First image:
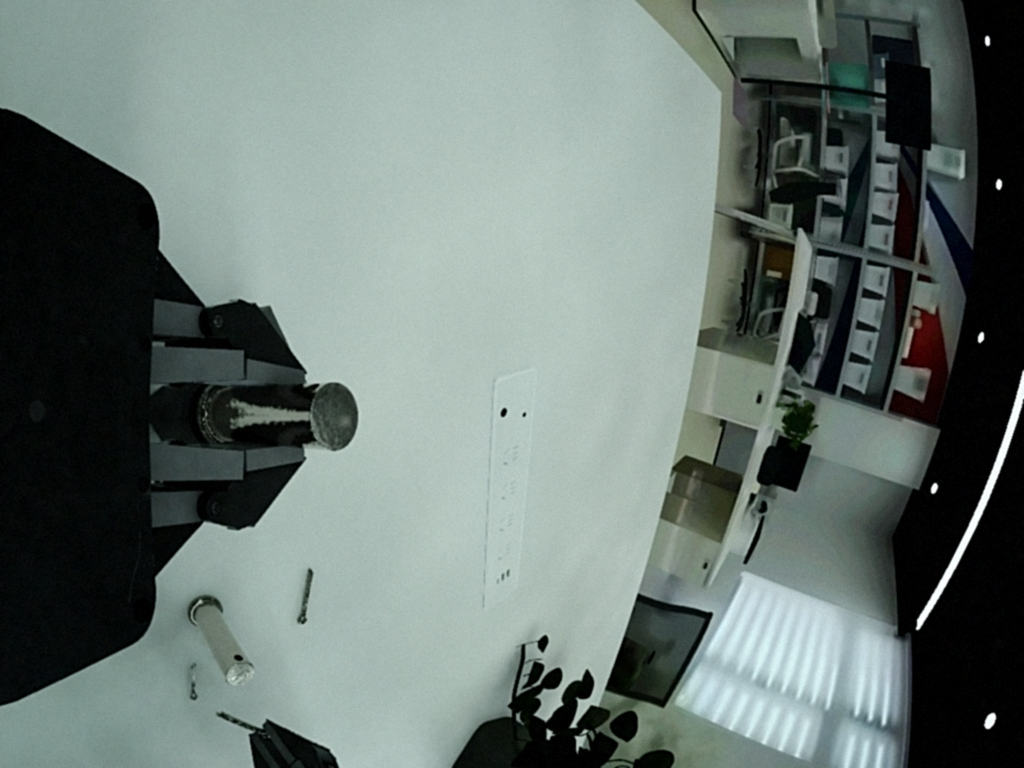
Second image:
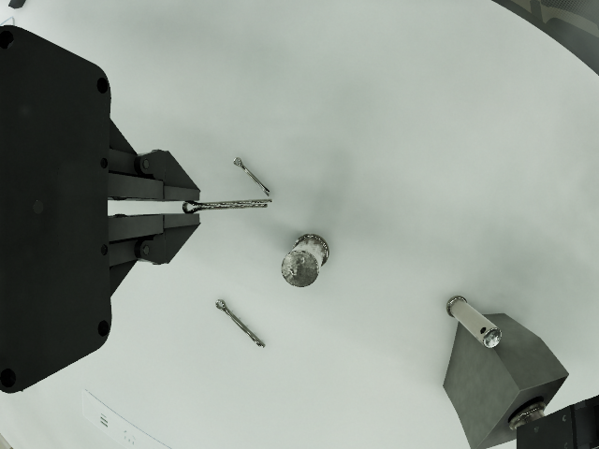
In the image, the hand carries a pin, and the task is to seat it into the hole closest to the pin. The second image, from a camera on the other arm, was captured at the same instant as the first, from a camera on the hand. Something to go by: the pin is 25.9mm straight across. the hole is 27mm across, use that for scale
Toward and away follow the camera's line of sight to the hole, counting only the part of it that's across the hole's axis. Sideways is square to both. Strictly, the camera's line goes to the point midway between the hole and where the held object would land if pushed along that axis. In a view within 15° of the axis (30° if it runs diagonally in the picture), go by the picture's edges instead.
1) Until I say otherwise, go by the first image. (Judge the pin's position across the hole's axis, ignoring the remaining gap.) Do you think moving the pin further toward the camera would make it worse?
No
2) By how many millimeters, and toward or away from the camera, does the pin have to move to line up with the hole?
1.0 mm toward the camera.
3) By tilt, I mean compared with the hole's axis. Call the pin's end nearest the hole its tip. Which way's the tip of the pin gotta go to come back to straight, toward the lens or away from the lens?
Away
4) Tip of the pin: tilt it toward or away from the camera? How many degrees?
Away, 2°
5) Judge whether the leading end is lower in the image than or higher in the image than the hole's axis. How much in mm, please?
0.4 mm higher
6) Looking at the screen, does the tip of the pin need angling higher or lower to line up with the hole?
Higher
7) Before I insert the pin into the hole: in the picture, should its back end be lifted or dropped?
Dropped
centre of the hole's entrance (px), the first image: (219, 414)
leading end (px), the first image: (223, 413)
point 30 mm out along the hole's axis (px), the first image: (258, 420)
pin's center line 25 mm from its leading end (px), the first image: (258, 414)
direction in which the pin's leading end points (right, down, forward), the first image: [-0.91, 0.03, 0.41]
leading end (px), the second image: (526, 413)
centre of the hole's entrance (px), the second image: (526, 410)
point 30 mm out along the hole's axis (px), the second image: (545, 446)
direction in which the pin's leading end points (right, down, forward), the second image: [0.03, -0.41, 0.91]
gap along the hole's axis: 1.6 mm
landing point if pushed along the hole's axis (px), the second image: (525, 411)
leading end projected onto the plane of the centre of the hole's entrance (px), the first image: (221, 413)
